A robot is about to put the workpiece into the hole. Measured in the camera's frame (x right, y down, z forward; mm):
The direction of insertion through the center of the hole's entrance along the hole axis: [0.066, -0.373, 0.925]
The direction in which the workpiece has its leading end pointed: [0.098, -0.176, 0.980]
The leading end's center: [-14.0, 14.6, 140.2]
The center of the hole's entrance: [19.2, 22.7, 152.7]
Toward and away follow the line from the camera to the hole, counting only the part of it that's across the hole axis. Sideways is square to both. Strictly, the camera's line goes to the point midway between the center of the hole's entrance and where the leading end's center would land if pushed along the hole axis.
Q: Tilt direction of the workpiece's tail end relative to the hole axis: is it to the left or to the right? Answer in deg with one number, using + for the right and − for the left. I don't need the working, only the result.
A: -3
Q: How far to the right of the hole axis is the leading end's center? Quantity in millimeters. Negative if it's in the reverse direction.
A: -33.5
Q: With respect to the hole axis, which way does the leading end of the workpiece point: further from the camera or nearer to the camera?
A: further
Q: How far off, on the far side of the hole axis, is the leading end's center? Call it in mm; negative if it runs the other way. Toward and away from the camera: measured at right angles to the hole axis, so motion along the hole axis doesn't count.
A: -9.5
